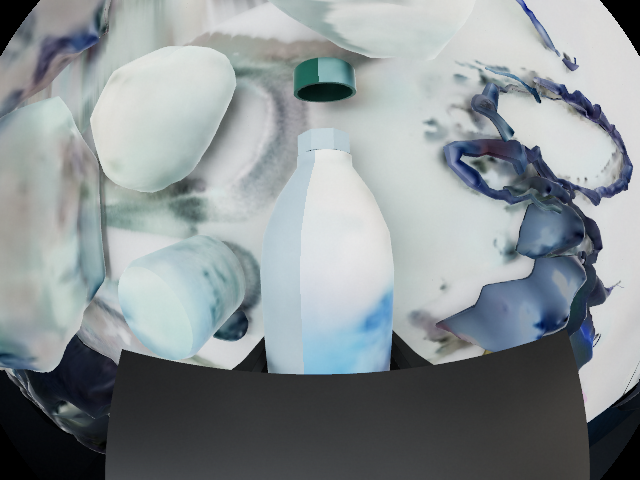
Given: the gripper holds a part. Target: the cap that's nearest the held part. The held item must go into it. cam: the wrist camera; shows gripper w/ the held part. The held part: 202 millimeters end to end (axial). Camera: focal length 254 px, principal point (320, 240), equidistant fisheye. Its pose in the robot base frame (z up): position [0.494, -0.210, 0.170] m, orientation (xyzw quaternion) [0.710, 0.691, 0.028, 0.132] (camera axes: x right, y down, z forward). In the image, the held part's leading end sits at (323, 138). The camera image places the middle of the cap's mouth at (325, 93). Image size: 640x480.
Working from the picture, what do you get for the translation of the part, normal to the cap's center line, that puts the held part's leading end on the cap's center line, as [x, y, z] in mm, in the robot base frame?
[0.0, 2.1, 2.8]

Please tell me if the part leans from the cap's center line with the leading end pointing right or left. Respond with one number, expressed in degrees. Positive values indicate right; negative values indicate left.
1

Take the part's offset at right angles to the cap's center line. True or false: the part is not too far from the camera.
False

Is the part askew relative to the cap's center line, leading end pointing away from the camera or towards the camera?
away

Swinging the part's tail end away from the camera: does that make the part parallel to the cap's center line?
yes

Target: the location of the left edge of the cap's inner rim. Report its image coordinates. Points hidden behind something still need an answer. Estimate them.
(297, 94)

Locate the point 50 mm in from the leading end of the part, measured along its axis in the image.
(326, 229)

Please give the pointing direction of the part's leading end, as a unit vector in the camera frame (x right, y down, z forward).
[-0.02, -1.00, -0.02]

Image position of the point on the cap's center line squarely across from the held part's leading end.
(327, 136)

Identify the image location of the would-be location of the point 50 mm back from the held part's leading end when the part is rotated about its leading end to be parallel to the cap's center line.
(327, 228)

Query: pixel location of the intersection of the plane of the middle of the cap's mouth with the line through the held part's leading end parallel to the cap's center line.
(321, 95)
